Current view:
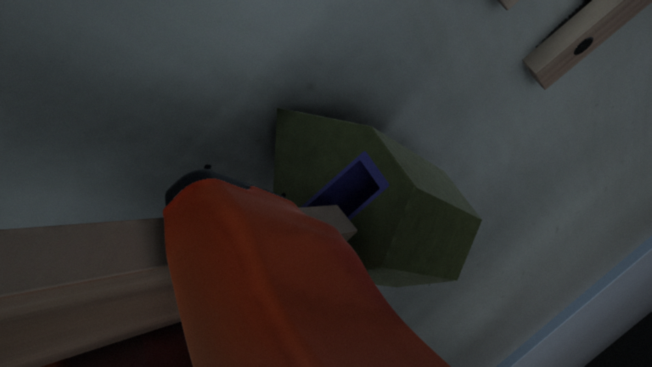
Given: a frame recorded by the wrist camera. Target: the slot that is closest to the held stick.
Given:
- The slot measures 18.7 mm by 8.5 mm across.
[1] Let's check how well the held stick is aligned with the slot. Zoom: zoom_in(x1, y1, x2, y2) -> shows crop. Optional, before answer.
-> zoom_in(120, 47, 440, 367)
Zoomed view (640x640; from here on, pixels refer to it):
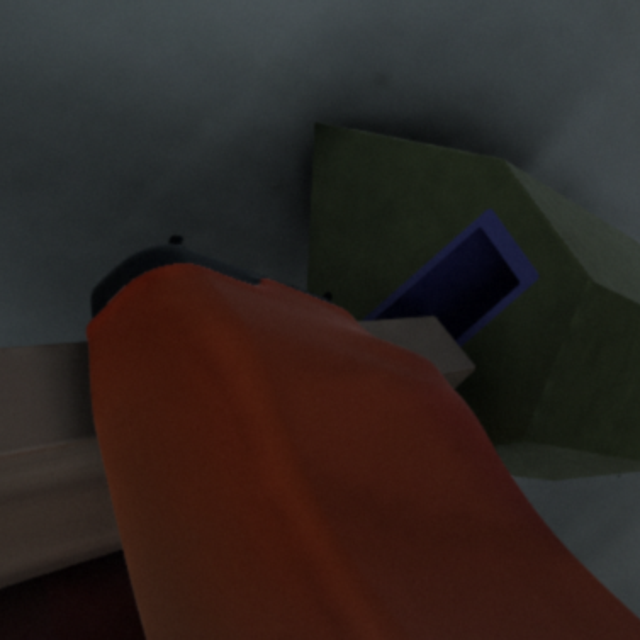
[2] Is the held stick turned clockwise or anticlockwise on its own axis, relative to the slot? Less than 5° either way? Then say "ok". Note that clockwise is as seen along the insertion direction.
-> ok
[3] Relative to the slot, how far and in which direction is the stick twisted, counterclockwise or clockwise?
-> It's twisted 2° counterclockwise.
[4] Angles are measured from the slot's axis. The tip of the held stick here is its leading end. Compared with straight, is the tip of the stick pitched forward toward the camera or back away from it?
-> The tip is pitched back away from the camera.
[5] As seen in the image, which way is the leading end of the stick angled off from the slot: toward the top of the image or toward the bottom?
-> top
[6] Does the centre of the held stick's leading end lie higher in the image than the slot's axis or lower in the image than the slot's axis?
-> lower
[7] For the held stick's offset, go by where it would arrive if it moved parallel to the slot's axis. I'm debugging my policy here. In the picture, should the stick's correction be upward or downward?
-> Upward
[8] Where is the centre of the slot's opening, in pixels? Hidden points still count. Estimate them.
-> (438, 309)
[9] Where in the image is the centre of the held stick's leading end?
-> (399, 394)
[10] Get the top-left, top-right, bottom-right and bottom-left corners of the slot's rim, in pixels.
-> (359, 332), (480, 225), (521, 284), (396, 391)
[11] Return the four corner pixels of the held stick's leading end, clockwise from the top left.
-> (324, 419), (435, 314), (478, 367), (364, 472)
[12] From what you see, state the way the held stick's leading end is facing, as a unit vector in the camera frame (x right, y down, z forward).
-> [0.40, 0.00, 0.91]
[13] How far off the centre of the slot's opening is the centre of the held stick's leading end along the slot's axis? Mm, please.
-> 4.0 mm
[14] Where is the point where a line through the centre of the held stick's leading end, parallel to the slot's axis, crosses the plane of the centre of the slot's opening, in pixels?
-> (417, 398)
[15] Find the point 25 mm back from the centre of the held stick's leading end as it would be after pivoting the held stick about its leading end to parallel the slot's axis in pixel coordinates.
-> (261, 365)
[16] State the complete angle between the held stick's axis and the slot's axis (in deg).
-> 12
